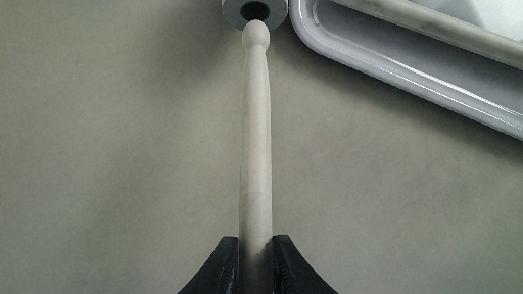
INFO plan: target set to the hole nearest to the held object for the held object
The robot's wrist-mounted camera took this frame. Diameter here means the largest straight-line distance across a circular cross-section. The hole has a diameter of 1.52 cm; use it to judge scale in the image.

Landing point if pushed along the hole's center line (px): (255, 6)
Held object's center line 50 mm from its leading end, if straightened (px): (256, 111)
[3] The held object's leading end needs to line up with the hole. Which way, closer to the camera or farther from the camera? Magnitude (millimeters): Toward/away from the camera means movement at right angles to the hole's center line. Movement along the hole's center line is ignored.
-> Farther, 4.3 mm
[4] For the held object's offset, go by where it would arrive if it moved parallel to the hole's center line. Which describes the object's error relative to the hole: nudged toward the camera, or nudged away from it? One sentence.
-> It's nudged toward the camera.
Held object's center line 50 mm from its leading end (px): (255, 111)
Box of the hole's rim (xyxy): [241, 1, 269, 21]
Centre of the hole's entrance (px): (255, 12)
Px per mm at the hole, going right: 1.8
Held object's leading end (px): (255, 22)
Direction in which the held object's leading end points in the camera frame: [0.00, -0.96, 0.27]
